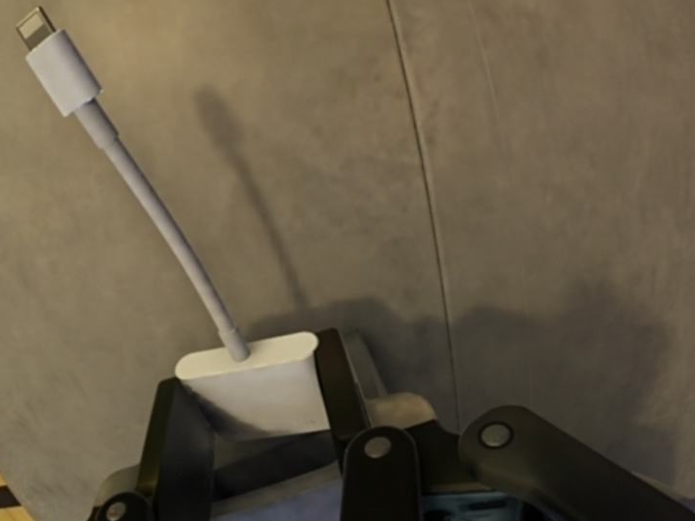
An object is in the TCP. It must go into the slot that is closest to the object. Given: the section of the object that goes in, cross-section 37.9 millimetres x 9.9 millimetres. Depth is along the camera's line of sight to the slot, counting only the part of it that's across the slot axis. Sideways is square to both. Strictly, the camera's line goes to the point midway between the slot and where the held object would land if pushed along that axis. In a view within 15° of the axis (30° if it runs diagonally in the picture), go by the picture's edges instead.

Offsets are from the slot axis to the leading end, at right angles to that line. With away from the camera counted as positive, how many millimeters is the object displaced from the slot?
7 mm
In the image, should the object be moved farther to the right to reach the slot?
No
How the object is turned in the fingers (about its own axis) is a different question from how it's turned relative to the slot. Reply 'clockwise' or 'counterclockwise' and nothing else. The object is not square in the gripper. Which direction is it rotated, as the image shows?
clockwise
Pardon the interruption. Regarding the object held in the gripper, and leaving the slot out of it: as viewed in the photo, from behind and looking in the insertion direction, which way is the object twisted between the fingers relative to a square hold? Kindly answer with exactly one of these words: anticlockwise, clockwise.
clockwise
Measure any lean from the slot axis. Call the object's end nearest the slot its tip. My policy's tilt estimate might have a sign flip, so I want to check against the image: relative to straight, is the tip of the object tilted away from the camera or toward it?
The tip is tilted away from the camera.
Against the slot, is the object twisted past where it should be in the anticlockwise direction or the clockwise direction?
clockwise
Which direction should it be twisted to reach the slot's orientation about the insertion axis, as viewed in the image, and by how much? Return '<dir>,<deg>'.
counterclockwise,11
